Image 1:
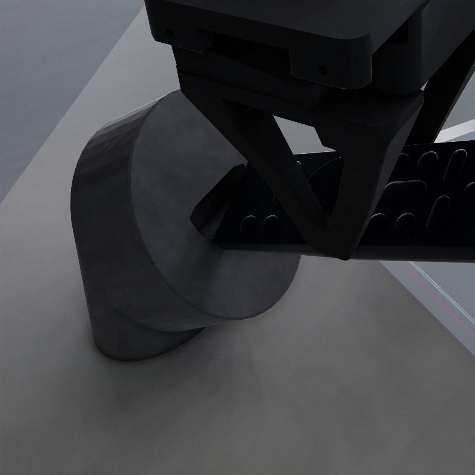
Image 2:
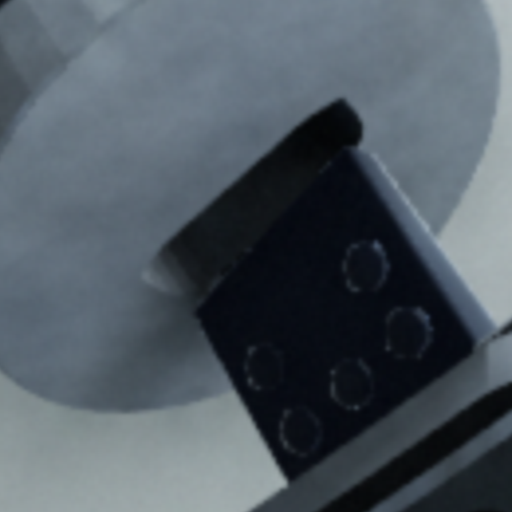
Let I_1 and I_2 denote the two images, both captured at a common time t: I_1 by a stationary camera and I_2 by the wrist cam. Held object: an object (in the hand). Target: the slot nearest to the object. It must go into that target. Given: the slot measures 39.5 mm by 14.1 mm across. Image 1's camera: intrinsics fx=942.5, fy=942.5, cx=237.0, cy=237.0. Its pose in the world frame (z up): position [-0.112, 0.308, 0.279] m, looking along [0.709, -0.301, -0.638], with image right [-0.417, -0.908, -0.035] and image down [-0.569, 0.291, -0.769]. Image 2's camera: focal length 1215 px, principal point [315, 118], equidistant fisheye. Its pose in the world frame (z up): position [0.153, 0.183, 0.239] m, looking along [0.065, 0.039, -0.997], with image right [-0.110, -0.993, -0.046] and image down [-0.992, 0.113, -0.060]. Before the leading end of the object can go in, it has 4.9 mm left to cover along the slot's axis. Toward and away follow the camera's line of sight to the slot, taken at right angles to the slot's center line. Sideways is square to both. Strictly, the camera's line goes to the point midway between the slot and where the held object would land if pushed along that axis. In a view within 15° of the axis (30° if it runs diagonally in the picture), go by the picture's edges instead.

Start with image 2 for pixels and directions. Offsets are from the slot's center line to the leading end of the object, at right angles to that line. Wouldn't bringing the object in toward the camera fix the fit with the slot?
Yes
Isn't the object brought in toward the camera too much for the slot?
No
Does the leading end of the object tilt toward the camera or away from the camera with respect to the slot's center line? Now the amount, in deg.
toward, 10°
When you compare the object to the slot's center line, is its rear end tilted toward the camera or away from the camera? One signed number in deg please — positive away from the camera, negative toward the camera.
10
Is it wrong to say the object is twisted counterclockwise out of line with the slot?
No
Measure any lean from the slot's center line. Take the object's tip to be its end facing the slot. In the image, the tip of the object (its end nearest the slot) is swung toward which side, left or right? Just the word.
right
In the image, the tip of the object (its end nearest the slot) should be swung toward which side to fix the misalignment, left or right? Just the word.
left
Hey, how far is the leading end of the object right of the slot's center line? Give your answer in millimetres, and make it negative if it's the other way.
0
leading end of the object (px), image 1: [237, 204]
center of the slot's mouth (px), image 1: [224, 201]
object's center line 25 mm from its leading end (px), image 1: [286, 204]
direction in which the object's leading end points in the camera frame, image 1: [-0.70, -0.01, 0.71]
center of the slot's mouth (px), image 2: [256, 202]
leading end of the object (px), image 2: [282, 231]
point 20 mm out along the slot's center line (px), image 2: [327, 292]
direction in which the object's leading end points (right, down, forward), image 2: [-0.48, -0.73, 0.49]
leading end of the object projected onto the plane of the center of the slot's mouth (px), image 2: [266, 210]
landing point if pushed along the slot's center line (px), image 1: [228, 207]
